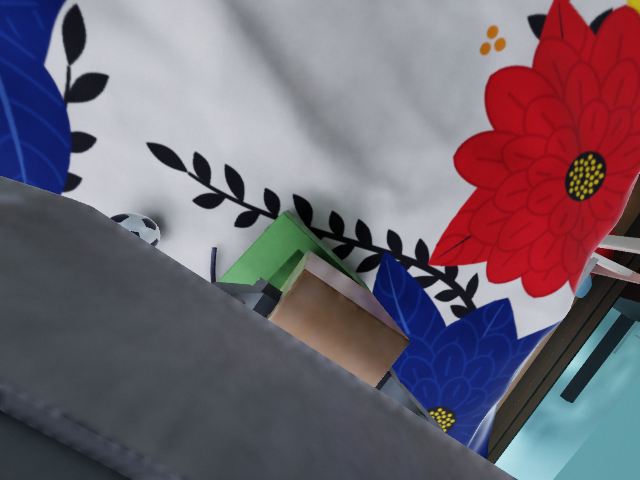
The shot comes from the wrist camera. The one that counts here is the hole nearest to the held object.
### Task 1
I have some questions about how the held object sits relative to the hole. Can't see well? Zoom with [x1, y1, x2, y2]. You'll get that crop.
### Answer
[200, 180, 450, 430]
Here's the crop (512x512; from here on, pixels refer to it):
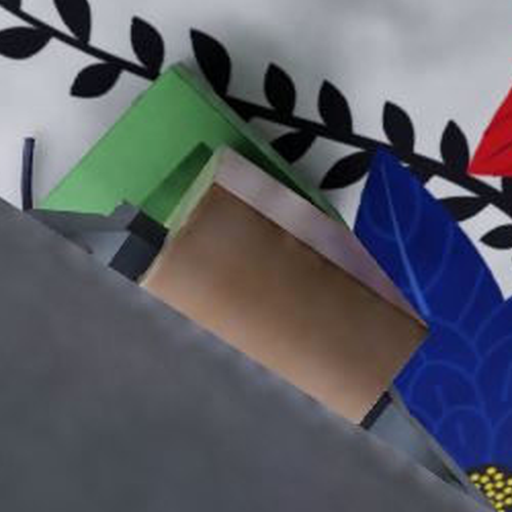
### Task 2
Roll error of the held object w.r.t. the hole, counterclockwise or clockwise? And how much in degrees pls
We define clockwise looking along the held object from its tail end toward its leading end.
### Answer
Counterclockwise, 9°
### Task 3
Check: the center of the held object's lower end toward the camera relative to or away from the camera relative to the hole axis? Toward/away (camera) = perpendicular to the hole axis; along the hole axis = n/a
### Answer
Toward
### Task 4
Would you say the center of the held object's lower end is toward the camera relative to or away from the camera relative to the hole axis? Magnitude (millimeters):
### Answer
Toward, 4 mm
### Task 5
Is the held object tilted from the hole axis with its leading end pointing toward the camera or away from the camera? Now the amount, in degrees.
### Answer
Away, 5°
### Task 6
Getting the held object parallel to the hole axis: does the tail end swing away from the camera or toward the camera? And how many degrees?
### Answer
Away, 5°
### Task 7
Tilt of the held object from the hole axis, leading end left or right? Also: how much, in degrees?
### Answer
Right, 1°
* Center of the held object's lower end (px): (241, 253)
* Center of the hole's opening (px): (205, 254)
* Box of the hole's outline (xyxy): [86, 140, 320, 355]
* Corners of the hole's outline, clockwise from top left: (201, 140), (320, 249), (208, 355), (86, 258)
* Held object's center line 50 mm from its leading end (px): (245, 342)
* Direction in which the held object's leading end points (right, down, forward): [-0.03, -0.10, 1.00]
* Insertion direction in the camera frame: [-0.05, -0.19, 0.98]
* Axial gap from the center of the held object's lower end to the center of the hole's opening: 7 mm
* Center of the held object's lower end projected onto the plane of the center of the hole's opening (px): (240, 243)
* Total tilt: 6°
